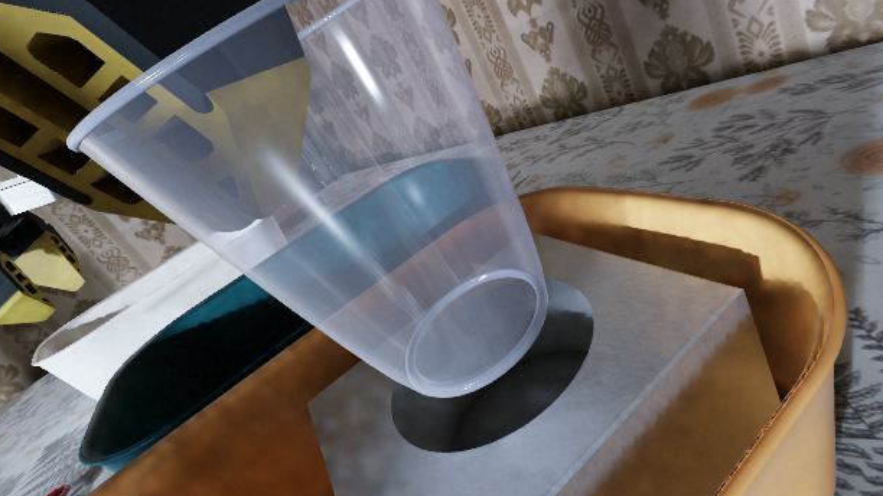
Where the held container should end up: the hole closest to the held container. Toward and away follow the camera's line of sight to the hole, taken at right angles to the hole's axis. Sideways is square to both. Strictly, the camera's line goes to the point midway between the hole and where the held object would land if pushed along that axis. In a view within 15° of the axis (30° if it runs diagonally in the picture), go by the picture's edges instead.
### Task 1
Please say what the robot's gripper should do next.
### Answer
Tilt the held container's top 4 deg right and 3 deg farther from the camera, pivoting on its lower end. Shift the held container 4.6 mm closer to the camera. Then push it straight in.
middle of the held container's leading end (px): (476, 328)
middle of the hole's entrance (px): (488, 350)
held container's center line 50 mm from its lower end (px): (381, 201)
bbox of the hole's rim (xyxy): [391, 278, 593, 452]
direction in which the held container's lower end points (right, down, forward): [0.48, 0.77, 0.42]
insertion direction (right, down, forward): [0.44, 0.82, 0.37]
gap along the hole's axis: 5.8 mm
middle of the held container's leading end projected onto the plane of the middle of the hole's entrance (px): (485, 342)
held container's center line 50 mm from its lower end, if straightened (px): (391, 192)
